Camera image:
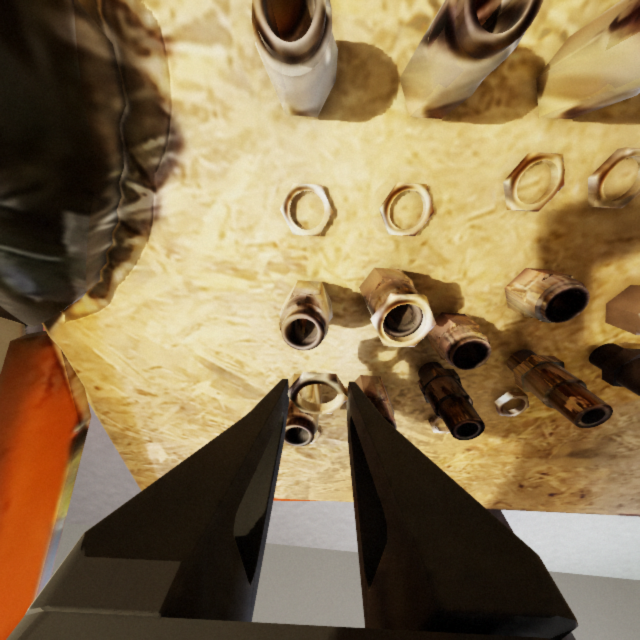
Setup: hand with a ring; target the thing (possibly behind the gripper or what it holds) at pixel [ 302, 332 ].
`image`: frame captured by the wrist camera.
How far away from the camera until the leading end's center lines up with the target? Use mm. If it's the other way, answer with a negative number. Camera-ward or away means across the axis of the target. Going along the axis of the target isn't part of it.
-24.3

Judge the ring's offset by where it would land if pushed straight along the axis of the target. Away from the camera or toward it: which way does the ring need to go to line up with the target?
toward

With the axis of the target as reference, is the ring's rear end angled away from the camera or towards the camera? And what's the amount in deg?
Away, 8 degrees

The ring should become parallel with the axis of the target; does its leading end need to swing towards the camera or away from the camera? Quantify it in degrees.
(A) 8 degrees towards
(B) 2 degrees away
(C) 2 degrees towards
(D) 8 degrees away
D

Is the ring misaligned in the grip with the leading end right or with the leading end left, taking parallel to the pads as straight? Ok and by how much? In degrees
Hard to tell from this view: somewhere between 14 degrees left and 14 degrees right. A closer look or another angle would help.
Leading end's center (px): (318, 391)
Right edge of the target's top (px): (324, 334)
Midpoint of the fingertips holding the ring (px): (318, 390)
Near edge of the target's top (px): (304, 312)
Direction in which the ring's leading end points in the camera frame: [0.03, -0.55, 0.83]
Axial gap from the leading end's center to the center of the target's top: 12.9 mm
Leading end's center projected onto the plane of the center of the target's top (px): (318, 373)
